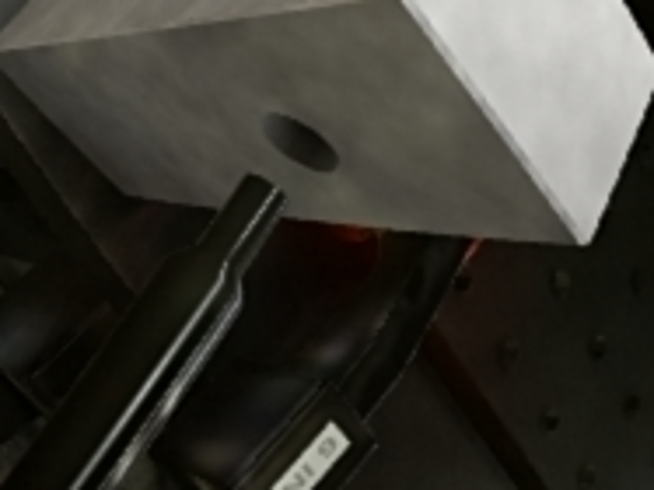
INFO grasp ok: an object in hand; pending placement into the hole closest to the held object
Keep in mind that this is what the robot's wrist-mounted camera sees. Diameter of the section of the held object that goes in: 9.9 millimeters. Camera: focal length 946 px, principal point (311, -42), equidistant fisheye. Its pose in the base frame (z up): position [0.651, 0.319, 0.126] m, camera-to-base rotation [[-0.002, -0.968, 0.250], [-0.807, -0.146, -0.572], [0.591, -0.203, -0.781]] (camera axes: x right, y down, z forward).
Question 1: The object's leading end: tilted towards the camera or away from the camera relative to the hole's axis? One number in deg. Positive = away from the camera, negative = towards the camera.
0

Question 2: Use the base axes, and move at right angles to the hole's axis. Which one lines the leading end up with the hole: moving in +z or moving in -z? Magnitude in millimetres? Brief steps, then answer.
Move right ≈ 0.3 mm, along [-0.56, -0.69, 0.46]
Move away from the camera ≈ 8.6 mm, along [-0.29, -0.36, -0.89]
z: 0.3 × 0.46 + 8.6 × -0.89 = -7.5 mm
Answer: 7.5 mm -z

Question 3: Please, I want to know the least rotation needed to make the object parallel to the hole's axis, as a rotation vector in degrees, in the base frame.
[0, 0, 0]

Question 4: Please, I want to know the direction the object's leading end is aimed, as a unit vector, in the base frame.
[0.79, -0.62, 0.01]

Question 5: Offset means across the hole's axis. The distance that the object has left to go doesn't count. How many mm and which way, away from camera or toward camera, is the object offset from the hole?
8.6 mm toward the camera.

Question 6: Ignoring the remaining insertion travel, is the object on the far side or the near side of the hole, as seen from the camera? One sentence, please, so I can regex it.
It is on the near side.
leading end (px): (265, 189)
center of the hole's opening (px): (299, 143)
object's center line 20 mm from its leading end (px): (166, 334)
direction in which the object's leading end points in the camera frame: [0.50, -0.67, 0.55]
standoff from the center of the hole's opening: 10.9 mm
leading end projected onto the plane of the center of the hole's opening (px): (314, 118)
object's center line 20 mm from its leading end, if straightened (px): (166, 333)
